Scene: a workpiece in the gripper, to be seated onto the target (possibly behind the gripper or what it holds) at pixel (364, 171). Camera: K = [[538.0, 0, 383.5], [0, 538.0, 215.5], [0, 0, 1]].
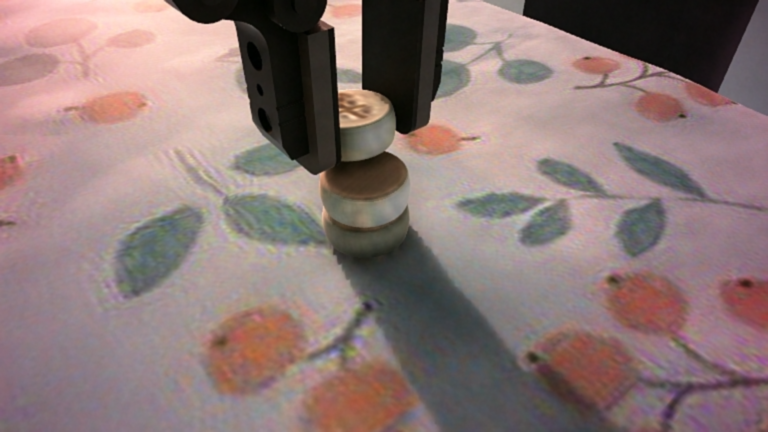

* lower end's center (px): [351, 140]
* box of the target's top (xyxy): [319, 146, 408, 200]
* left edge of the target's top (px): [319, 173]
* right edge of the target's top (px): [408, 169]
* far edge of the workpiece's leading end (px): [351, 119]
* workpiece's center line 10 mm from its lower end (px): [348, 107]
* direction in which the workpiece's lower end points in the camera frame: [0.05, 0.79, 0.62]
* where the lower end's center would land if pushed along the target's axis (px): [352, 149]
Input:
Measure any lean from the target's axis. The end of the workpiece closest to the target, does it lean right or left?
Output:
It leans right.
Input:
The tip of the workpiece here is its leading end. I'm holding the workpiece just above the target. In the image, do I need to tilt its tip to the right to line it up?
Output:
No
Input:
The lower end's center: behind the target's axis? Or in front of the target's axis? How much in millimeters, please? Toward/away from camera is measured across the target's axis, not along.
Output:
behind, 10 mm
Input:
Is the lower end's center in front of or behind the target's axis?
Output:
behind
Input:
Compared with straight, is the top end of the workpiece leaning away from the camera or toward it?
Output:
Away
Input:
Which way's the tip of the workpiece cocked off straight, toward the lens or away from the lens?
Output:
Toward
